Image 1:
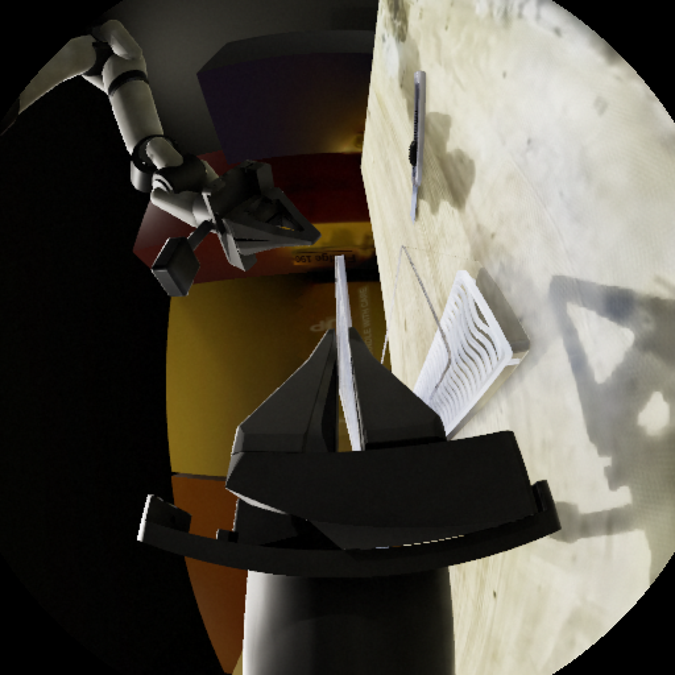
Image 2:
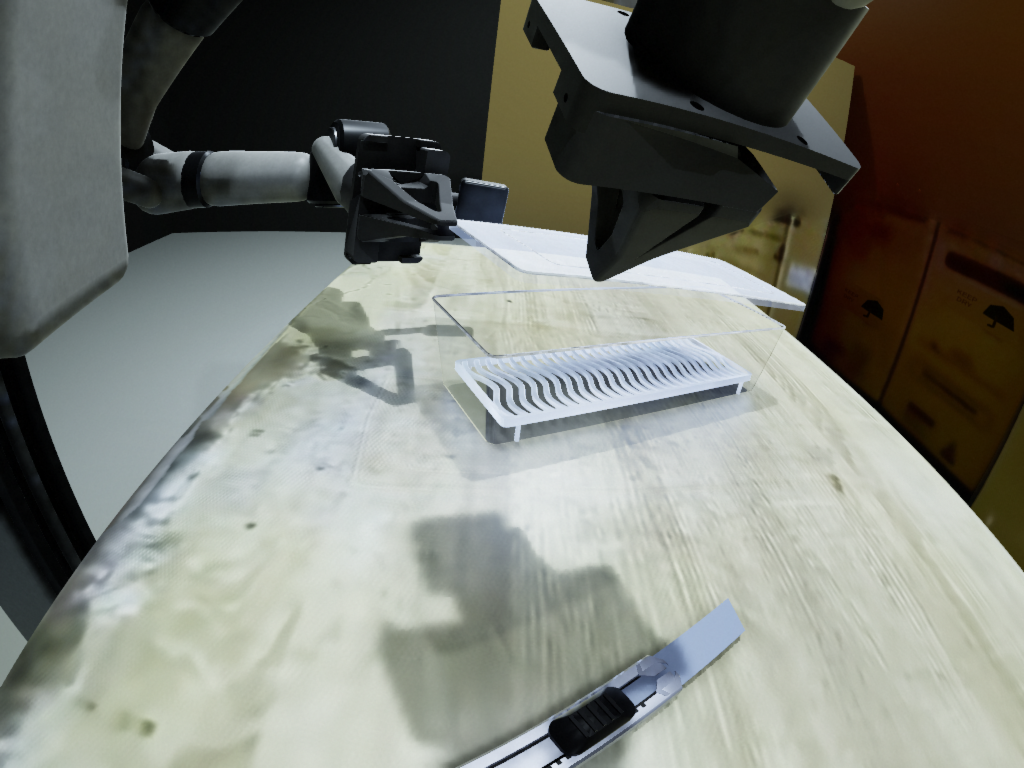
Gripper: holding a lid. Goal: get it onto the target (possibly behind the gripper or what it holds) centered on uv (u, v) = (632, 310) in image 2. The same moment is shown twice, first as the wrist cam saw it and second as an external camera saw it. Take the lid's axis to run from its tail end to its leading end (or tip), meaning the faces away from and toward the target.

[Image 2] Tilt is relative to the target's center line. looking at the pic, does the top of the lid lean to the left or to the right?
right
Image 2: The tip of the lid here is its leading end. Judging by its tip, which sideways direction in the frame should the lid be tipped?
Right
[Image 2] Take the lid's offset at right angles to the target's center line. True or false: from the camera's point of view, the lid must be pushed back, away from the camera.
False
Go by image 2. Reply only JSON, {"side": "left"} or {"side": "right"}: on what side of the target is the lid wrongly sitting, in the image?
{"side": "right"}
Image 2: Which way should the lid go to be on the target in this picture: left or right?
left
